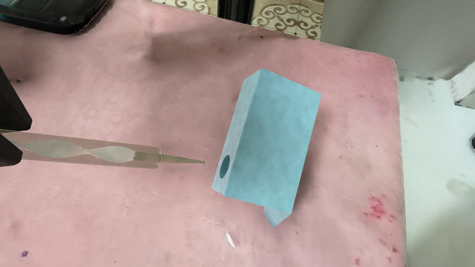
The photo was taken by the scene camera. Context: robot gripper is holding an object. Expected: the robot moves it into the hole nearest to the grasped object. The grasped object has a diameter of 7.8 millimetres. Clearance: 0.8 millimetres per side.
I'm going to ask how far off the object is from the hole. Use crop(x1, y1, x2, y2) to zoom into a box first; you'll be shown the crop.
crop(120, 60, 280, 220)
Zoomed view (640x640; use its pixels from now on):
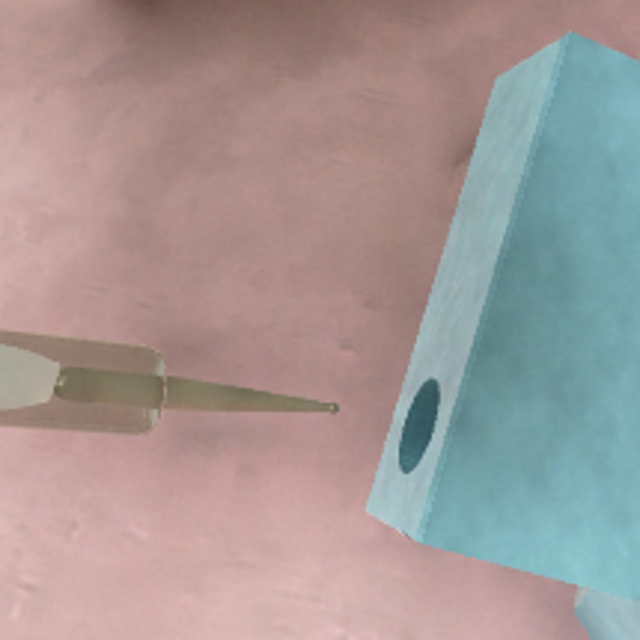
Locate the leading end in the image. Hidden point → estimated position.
(337, 408)
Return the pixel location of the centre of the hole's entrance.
(418, 425)
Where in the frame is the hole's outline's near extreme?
(433, 429)
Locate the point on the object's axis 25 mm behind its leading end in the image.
(53, 382)
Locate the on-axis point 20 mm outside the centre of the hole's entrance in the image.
(214, 364)
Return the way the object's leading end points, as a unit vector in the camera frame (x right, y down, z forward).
[0.88, 0.13, 0.46]
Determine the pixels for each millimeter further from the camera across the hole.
3.2
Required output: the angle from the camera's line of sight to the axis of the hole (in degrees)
72.4°
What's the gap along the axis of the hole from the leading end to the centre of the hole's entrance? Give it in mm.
8 mm
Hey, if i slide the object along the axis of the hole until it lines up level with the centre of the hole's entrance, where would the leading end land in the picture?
(417, 432)
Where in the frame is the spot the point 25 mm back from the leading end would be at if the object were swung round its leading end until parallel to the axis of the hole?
(64, 327)
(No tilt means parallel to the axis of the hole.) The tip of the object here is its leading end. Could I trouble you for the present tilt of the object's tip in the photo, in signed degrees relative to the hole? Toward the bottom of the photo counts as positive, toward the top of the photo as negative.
-10.5°
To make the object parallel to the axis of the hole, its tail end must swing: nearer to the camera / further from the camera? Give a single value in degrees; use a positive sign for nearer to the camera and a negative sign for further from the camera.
-8.3
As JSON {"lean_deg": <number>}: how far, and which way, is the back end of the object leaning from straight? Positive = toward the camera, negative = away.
{"lean_deg": 8.3}
